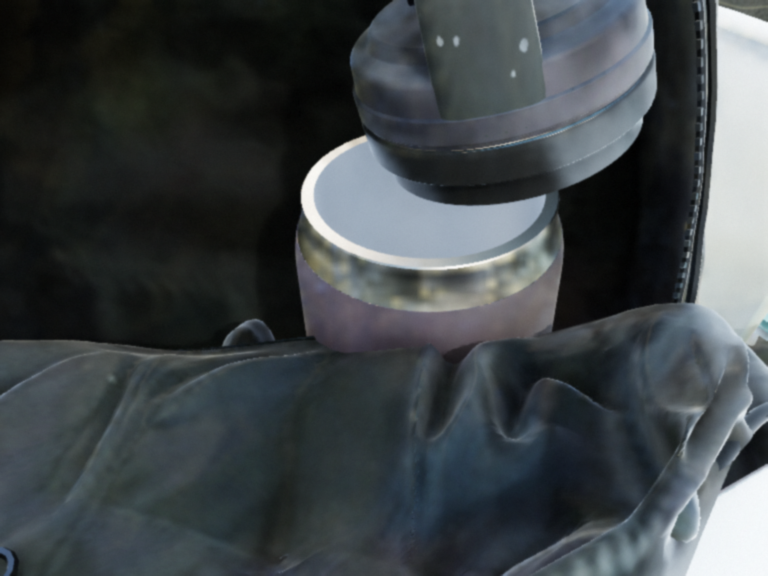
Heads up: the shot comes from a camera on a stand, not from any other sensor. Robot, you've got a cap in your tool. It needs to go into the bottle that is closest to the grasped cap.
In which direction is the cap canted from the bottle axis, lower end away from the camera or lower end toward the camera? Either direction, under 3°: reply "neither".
neither

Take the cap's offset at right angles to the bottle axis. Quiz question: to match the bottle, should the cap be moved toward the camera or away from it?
Away from it

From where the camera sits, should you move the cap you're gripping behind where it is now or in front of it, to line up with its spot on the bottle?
Behind

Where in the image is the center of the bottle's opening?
(428, 187)

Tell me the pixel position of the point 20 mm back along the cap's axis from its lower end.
(497, 66)

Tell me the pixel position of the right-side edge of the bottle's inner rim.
(546, 191)

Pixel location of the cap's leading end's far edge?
(508, 81)

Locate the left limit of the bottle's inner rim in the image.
(314, 184)

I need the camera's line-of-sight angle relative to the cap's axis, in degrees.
62°

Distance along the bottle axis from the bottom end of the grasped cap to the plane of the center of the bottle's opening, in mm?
21 mm

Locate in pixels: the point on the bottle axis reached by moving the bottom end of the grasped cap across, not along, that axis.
(429, 125)

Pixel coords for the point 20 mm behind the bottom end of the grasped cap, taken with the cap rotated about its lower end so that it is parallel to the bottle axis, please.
(516, 64)

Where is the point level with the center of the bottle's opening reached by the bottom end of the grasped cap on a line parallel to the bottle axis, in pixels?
(505, 196)
